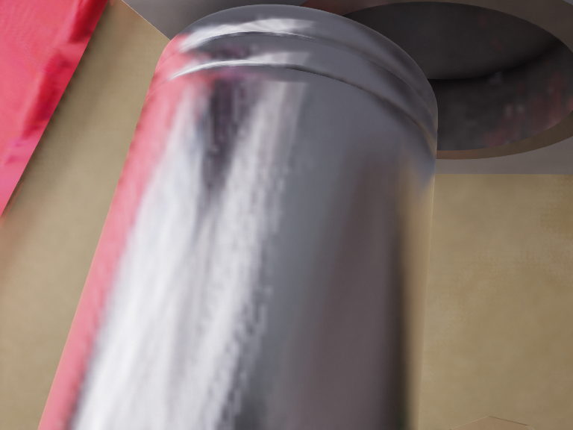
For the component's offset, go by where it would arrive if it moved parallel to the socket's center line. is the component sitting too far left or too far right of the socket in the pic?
too far left
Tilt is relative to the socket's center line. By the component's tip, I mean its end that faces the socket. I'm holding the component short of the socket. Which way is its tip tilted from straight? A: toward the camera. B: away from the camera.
B
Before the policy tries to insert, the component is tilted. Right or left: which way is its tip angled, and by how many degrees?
Left, 3 degrees
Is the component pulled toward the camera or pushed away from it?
pulled
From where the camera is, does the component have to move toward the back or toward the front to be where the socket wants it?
back
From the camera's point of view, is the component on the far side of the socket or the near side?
The near side
